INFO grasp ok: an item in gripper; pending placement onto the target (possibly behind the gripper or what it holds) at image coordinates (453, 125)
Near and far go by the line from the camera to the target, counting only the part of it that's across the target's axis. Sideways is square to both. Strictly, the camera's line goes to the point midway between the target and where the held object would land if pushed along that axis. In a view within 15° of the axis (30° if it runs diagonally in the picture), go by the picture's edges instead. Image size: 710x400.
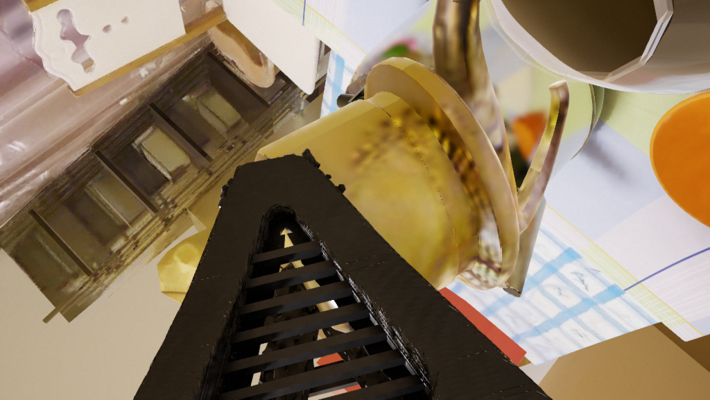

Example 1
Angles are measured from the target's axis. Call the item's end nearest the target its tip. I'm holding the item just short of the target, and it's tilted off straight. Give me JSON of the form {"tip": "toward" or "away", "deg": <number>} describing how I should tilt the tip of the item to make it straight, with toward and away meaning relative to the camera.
{"tip": "away", "deg": 6}
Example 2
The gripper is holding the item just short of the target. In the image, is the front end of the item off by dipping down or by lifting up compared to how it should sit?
down
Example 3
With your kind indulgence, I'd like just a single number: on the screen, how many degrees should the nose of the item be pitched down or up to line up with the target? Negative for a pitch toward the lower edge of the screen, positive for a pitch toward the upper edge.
+17°
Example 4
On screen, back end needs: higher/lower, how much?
Lower, 17°
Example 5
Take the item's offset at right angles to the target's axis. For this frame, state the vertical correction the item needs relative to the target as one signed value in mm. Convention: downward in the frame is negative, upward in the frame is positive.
+6.8 mm
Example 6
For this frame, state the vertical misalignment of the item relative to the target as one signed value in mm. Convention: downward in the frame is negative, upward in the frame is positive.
-6.8 mm
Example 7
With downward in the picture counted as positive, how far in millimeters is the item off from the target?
+6.8 mm
